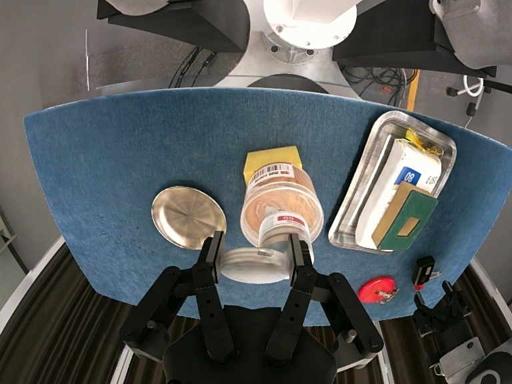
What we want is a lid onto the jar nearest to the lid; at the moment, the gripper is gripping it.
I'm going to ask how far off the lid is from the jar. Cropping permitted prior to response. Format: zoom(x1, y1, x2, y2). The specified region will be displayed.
zoom(140, 150, 340, 350)
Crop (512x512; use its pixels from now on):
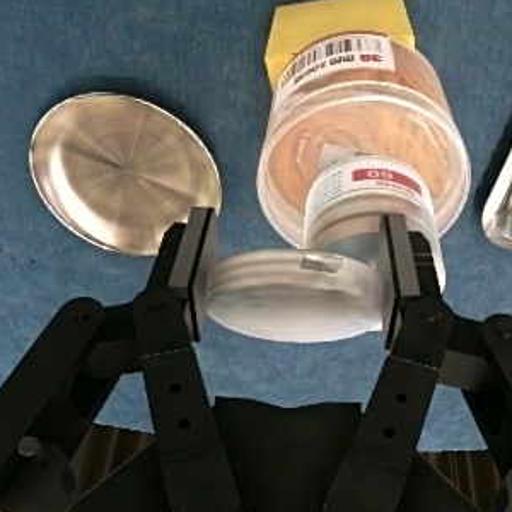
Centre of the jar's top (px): (373, 285)
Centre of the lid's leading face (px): (295, 285)
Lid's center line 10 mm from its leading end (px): (293, 316)
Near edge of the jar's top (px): (376, 231)
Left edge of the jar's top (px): (300, 285)
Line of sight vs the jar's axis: 47 deg
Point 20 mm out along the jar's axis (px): (376, 332)
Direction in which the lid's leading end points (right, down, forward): [0.05, -0.77, 0.64]
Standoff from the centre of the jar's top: 14 mm
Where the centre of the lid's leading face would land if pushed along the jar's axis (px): (297, 253)

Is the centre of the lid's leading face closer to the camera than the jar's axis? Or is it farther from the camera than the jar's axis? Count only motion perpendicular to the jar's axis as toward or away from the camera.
Closer

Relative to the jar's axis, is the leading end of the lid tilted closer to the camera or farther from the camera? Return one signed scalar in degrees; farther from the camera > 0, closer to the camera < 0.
-21

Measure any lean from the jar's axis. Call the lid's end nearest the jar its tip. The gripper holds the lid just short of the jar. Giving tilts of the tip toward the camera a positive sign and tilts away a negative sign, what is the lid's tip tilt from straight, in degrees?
+21°
